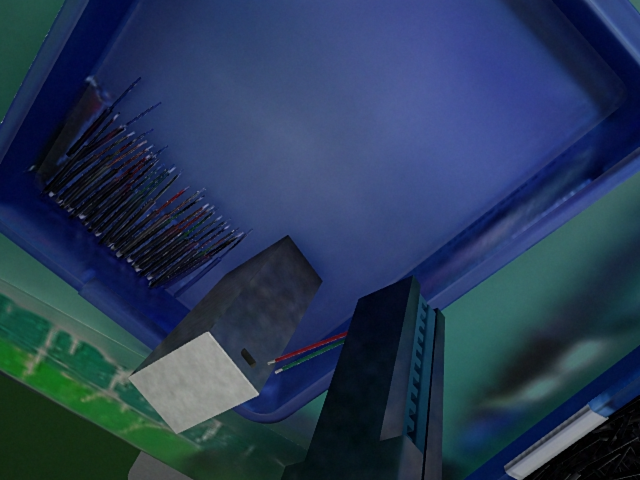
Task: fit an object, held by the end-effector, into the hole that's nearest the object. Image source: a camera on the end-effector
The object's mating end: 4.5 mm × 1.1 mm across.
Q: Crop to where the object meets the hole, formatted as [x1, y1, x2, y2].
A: [220, 300, 360, 440]
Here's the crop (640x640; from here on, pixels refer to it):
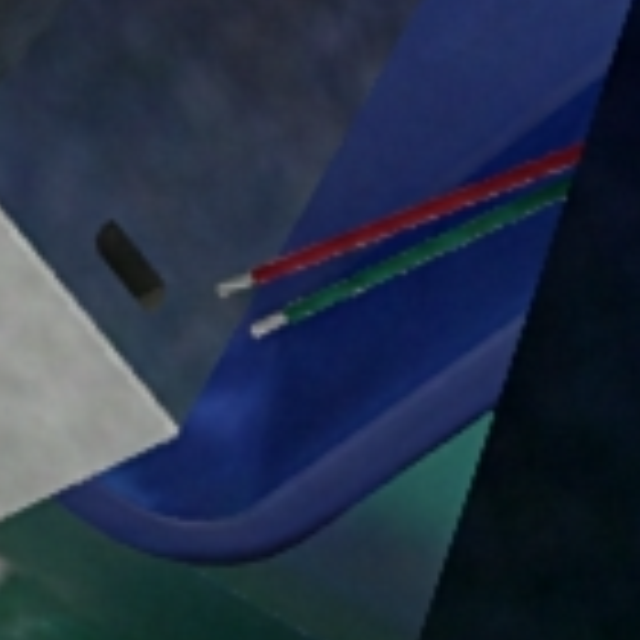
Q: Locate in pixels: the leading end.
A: [236, 310]
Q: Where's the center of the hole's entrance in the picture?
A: [130, 266]
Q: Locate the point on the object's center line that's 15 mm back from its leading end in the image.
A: [407, 238]
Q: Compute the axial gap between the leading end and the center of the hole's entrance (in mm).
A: 8.0
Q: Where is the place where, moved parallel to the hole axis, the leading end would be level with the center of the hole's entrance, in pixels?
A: [149, 353]
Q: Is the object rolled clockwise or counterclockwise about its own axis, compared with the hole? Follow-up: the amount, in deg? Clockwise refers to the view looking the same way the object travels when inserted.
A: 3.7° counterclockwise
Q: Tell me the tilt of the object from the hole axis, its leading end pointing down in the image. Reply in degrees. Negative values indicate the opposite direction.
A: -2.6
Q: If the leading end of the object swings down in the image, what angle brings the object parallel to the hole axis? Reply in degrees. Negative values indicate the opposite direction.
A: 2.6
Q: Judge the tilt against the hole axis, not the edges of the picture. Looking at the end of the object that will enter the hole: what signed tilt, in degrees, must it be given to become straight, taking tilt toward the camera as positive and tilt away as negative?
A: 4.2°
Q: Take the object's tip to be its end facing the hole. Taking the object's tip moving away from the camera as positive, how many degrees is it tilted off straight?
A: 4.2°
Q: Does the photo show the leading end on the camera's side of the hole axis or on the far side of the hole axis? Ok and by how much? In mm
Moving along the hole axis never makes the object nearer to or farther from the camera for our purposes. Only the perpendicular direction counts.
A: 2.1 mm to the camera's side
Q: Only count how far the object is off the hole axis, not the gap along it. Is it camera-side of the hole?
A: Yes.
